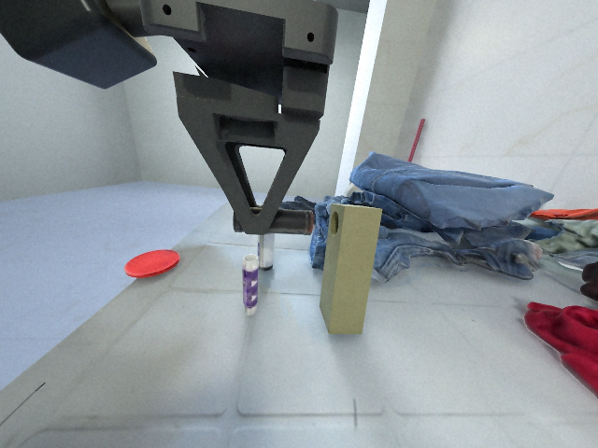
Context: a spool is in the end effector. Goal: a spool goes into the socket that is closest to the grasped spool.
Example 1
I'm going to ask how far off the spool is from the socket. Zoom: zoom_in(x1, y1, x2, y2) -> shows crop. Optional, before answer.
zoom_in(210, 110, 390, 290)
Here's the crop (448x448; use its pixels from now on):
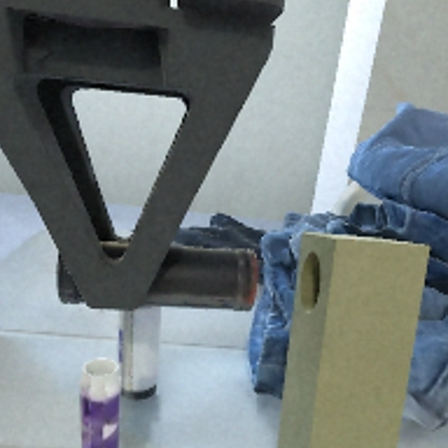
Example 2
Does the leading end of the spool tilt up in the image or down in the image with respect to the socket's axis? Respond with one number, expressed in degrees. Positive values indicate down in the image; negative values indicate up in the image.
-1
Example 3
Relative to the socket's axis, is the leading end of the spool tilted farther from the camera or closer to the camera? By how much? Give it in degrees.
farther, 1°
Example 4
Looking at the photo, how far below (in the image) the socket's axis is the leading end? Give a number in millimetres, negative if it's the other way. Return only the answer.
1.0
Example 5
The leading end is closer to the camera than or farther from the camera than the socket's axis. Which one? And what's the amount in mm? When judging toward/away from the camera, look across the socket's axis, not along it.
Can't tell exactly from this view: somewhere between 9.0 mm closer and 1.0 mm farther. I'd look again from closer, or from another side.
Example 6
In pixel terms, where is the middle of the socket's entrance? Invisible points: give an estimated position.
(309, 282)
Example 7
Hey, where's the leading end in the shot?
(251, 281)
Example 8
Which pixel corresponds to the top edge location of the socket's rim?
(312, 251)
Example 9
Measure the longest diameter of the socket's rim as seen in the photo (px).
62 px
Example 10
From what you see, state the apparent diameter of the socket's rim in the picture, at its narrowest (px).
20 px
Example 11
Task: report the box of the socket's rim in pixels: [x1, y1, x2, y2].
[300, 251, 320, 313]
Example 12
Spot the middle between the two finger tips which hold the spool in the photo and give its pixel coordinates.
(117, 295)
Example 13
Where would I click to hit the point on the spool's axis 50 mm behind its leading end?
(88, 272)
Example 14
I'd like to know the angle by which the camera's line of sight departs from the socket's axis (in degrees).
72°
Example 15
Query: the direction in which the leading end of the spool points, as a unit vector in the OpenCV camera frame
[0.99, 0.05, 0.13]
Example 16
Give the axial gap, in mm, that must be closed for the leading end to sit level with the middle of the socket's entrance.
20.6 mm
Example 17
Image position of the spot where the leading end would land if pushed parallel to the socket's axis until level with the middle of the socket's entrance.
(314, 285)
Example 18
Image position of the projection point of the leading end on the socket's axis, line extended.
(248, 277)
